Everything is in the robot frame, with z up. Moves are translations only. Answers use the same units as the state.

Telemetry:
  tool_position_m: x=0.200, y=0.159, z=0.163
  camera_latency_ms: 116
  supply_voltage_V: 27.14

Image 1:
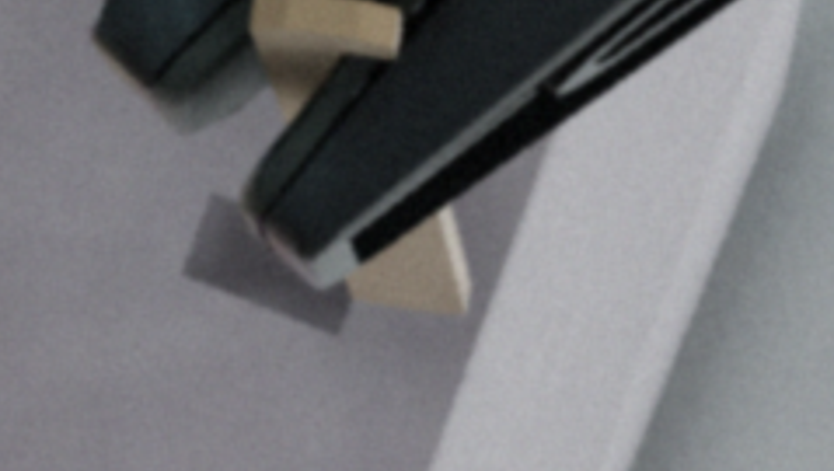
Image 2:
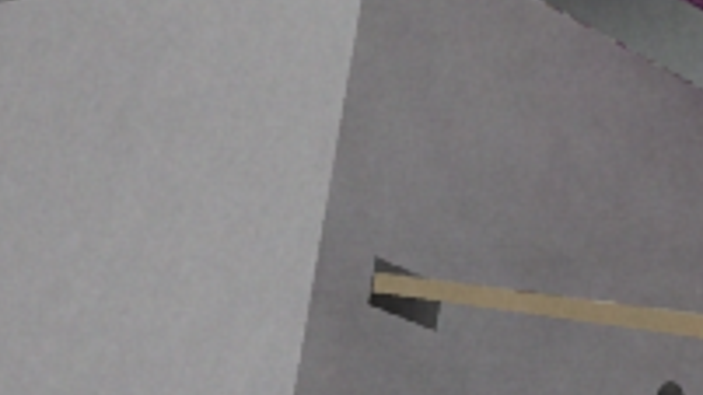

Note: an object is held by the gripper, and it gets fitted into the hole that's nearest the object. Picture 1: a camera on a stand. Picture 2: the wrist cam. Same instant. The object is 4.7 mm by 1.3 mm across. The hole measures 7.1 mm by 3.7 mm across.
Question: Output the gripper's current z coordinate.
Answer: 0.163 m
